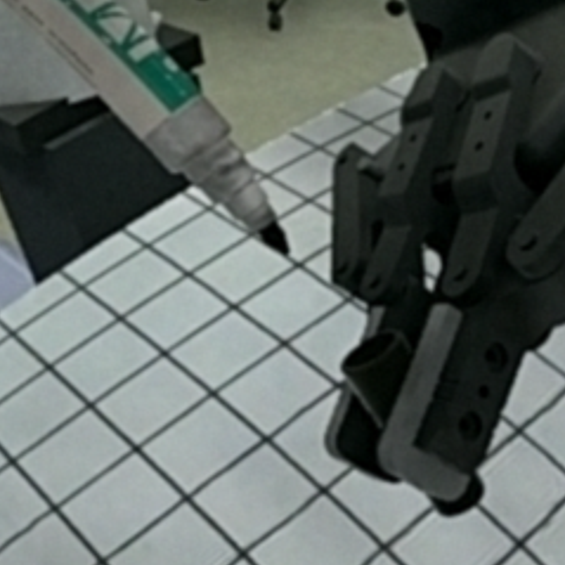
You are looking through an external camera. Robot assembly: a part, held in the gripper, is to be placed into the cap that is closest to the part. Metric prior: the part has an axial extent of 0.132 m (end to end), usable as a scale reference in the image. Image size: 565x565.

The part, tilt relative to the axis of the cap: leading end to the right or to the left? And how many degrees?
1° right
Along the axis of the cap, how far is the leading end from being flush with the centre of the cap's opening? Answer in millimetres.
26.7 mm
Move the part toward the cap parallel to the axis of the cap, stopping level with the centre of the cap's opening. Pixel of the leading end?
[358, 353]
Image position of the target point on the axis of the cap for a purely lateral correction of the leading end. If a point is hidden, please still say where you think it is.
[298, 249]
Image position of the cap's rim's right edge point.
[394, 334]
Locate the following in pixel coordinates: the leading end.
[288, 253]
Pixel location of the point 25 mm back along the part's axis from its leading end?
[211, 160]
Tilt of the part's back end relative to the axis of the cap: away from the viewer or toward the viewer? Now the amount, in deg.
2° away
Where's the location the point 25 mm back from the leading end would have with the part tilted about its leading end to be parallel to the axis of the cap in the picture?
[213, 158]
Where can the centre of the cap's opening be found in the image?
[369, 350]
